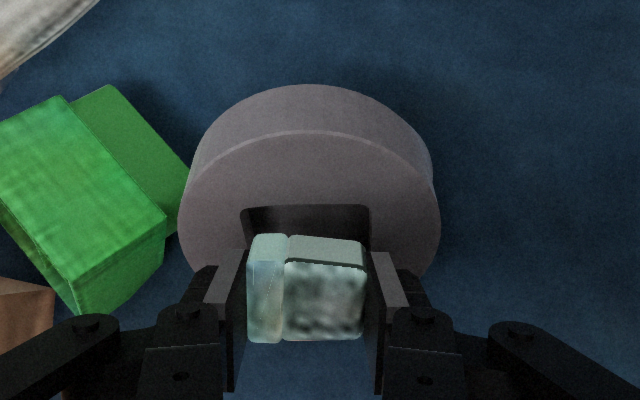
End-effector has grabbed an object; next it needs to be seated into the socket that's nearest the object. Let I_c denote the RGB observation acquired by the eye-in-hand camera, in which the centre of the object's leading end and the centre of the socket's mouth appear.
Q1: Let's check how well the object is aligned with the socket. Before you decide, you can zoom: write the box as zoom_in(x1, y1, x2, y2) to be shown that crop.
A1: zoom_in(150, 140, 410, 400)
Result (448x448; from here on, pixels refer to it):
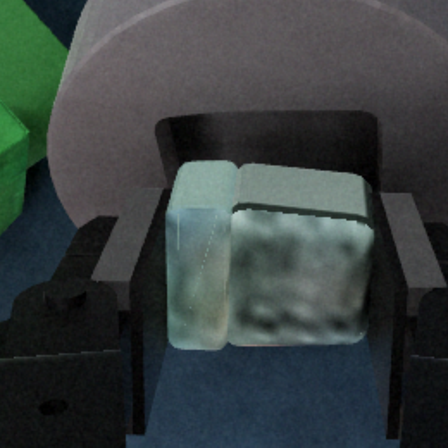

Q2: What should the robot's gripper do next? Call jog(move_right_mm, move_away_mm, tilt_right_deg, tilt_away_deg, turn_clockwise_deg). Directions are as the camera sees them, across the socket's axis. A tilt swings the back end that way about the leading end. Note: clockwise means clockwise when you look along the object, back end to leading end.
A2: jog(0.3, -5.9, 0, 21, -8)

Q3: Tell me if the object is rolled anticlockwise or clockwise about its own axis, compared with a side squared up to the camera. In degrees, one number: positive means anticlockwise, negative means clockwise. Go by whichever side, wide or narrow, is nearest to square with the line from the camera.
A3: -1

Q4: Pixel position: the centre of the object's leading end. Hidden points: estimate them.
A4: (272, 226)

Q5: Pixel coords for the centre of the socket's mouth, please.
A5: (274, 174)

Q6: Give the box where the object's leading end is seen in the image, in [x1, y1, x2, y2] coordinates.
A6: [179, 158, 367, 289]

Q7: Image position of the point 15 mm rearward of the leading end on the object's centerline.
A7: (271, 268)

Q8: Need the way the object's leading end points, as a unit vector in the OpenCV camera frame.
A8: [-0.01, -0.32, 0.95]

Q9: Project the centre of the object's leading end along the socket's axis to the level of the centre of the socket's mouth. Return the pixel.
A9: (272, 198)

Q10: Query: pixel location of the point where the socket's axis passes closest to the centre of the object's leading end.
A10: (274, 203)

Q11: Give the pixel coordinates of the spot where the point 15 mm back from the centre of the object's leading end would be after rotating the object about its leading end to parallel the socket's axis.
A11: (270, 296)

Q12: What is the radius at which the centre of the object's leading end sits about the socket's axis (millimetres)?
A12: 6
